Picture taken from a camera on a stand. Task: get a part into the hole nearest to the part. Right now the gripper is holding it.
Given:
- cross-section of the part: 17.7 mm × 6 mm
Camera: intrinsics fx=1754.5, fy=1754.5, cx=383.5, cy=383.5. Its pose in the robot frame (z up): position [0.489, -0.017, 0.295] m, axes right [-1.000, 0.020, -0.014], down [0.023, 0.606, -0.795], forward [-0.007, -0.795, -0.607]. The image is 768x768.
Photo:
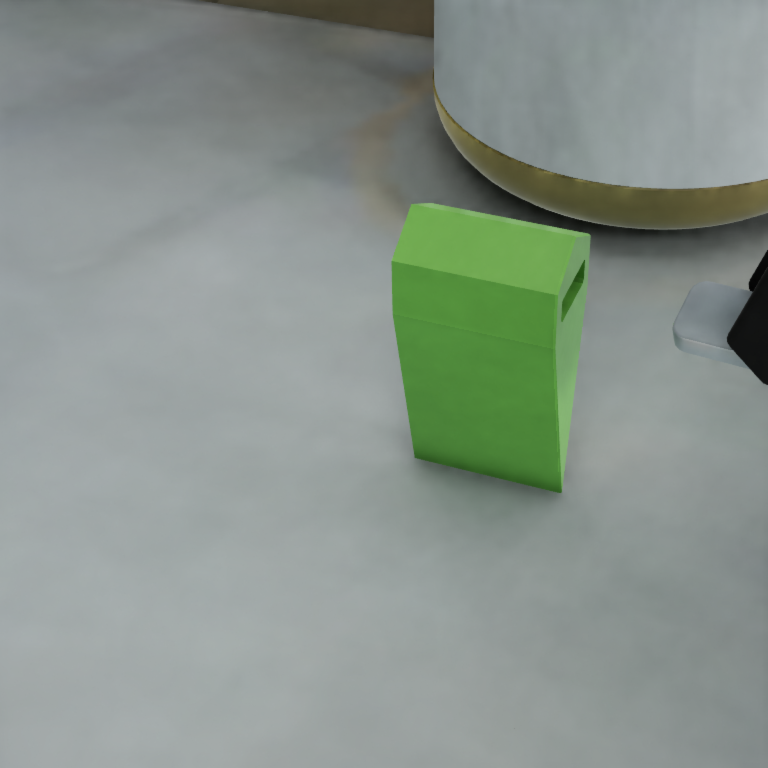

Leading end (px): x=682, y=313
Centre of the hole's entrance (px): x=573, y=291
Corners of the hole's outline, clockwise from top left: x=585, y=258, x=583, y=281, x=561, y=324, x=562, y=300
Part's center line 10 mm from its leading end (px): x=723, y=323
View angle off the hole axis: 78°
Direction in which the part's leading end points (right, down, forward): [-0.87, -0.25, 0.42]
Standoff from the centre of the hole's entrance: 25.9 mm
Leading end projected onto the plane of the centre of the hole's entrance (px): x=573, y=290

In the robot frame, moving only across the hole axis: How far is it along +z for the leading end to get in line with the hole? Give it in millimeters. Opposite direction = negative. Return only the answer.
-0.2

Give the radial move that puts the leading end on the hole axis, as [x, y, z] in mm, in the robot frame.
[0.0, -0.1, -0.2]

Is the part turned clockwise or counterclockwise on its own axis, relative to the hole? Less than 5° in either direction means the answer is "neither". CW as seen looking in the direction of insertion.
Counterclockwise

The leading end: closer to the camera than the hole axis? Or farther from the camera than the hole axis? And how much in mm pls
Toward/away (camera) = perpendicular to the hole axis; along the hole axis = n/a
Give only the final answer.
0.2 mm closer

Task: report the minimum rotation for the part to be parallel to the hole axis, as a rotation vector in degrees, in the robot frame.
[-1, -2, 8]

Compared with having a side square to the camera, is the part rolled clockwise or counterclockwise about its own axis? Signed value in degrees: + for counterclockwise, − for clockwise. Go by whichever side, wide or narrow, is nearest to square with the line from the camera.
-36

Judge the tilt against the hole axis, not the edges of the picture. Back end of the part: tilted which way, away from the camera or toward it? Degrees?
Toward the camera, 8°

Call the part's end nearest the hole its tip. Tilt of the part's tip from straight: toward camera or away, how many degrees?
Away, 8°
